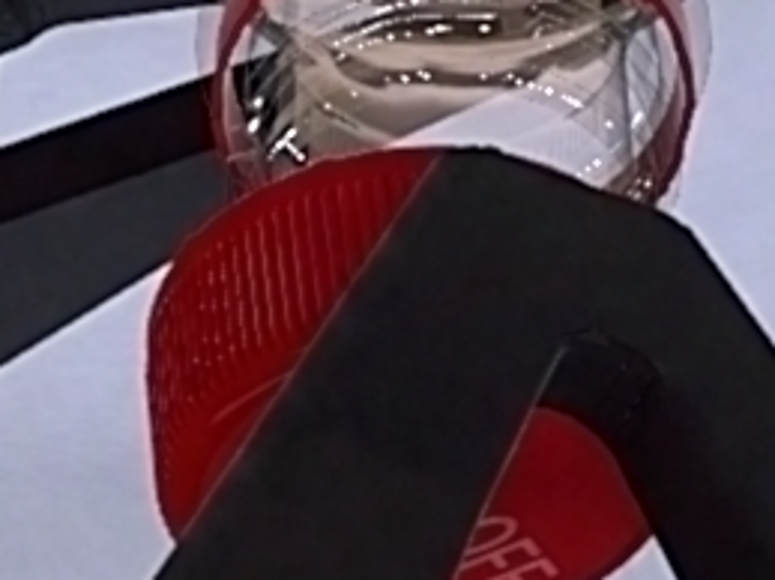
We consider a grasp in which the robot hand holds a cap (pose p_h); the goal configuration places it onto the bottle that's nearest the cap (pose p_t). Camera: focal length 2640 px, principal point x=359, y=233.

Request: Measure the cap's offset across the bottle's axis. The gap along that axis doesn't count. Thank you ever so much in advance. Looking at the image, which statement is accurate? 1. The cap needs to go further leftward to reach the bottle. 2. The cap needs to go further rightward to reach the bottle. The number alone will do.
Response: 2

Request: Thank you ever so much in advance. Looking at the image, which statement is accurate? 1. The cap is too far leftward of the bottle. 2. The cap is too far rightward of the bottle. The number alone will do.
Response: 1

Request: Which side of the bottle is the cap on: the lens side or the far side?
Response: the far side

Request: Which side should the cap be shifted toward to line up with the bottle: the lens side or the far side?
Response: the lens side

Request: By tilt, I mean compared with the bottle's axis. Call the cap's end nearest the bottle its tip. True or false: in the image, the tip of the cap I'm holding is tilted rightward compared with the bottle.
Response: False

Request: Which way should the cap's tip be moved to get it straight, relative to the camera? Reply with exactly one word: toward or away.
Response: away

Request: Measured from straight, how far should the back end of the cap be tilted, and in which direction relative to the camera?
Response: 4°, toward the camera

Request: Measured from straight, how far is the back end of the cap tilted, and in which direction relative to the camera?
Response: 4°, away from the camera
